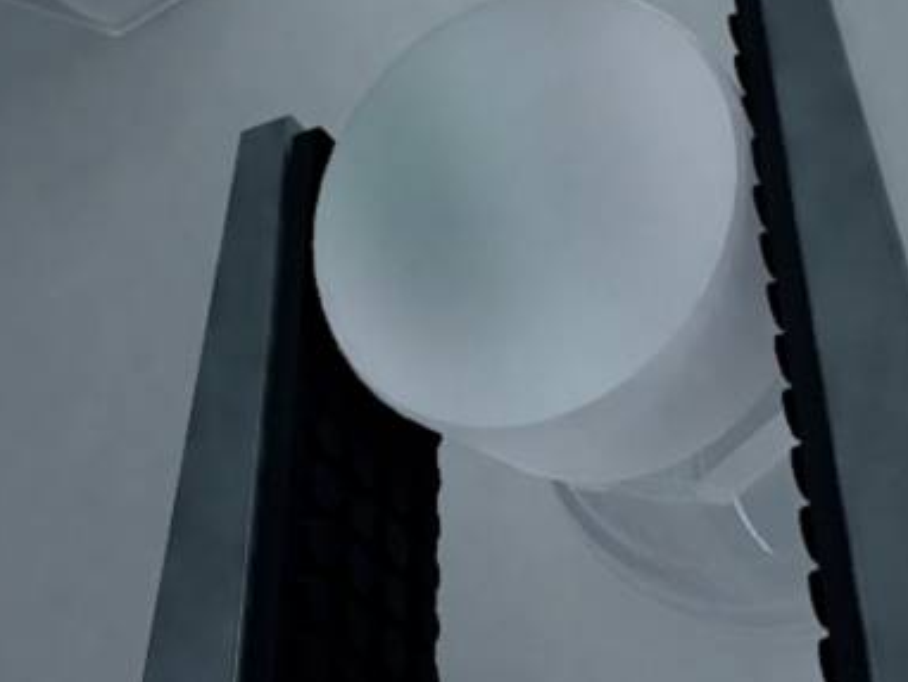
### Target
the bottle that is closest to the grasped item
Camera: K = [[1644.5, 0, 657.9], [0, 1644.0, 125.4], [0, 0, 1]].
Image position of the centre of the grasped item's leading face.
(616, 275)
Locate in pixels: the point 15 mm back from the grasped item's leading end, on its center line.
(537, 212)
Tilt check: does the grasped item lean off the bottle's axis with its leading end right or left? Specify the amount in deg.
Right, 11.5°
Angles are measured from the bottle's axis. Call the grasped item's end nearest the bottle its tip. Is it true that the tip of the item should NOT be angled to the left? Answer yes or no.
no
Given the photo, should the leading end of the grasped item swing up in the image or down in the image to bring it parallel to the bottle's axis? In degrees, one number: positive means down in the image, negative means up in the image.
-8.7
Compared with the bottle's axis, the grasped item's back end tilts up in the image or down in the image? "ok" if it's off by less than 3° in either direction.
Up
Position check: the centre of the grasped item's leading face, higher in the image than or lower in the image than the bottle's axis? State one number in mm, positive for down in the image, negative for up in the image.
-3.9
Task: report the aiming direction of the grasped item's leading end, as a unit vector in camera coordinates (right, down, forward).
[0.35, 0.38, 0.86]
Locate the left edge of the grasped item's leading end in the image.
(431, 292)
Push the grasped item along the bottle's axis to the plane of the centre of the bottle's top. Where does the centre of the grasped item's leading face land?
(629, 285)
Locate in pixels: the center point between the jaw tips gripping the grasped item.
(573, 139)
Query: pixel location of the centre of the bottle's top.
(651, 333)
